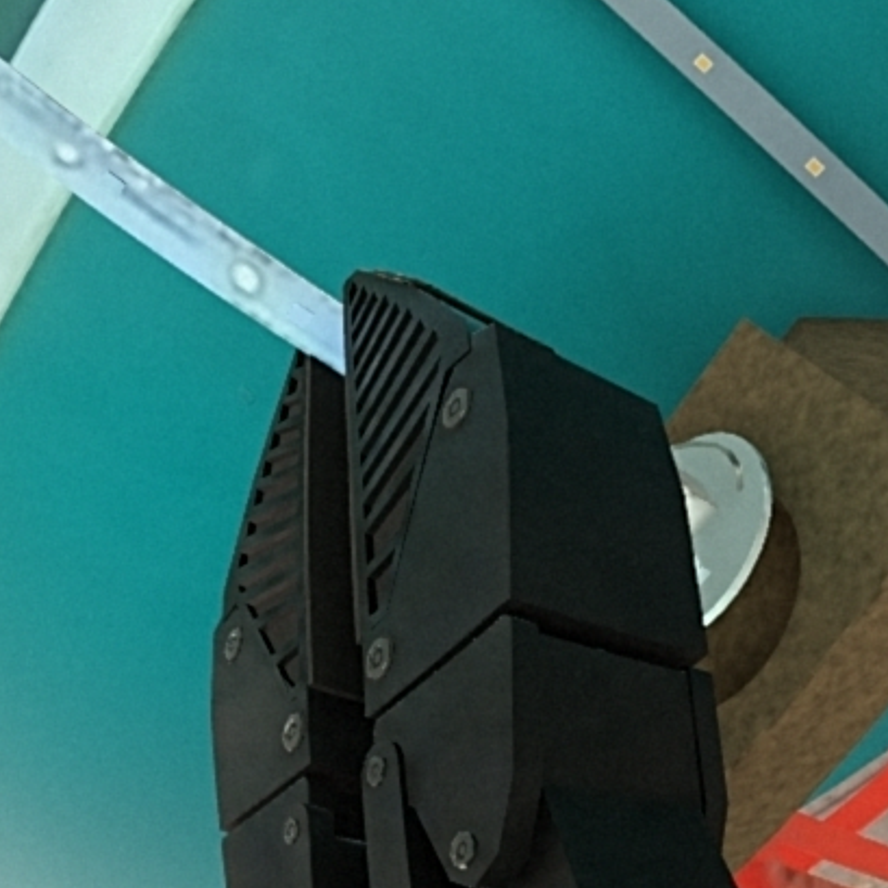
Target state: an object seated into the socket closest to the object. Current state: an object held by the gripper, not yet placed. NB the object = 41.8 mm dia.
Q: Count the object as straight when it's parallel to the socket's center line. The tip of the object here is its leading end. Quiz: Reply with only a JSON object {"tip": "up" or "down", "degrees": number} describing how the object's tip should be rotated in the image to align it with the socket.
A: {"tip": "up", "degrees": 3}

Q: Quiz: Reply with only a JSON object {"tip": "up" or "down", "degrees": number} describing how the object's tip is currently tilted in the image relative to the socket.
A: {"tip": "down", "degrees": 3}

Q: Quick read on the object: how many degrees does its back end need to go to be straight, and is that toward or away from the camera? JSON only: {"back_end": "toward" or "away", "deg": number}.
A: {"back_end": "toward", "deg": 6}

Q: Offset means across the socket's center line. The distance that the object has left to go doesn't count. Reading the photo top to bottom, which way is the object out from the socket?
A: Toward the top

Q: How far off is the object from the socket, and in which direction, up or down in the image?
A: 7.9 mm up

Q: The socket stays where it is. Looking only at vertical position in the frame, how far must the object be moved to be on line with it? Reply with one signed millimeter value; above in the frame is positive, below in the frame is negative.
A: -7.9 mm
